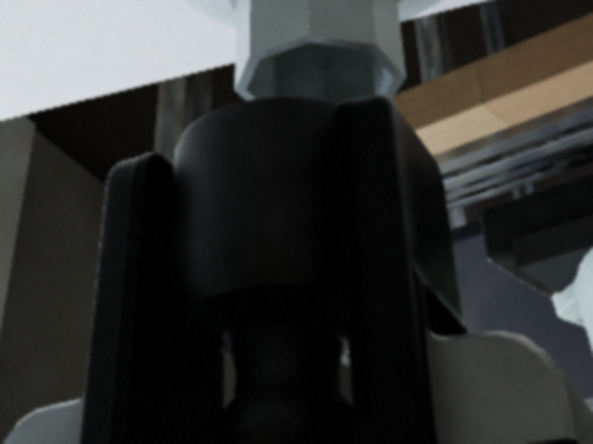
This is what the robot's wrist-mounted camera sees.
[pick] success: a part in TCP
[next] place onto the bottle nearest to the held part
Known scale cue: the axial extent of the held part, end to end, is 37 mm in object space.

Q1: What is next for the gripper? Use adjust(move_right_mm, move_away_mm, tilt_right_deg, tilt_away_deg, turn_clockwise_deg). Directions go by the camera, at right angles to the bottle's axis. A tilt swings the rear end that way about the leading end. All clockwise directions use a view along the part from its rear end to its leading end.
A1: adjust(5.3, -4.0, -1, 0, 0)
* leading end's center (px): (281, 148)
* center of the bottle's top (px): (319, 84)
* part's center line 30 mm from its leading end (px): (288, 397)
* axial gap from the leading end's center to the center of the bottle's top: 7.1 mm
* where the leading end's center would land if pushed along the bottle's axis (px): (280, 100)
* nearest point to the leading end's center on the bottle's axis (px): (321, 132)
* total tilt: 0.8°
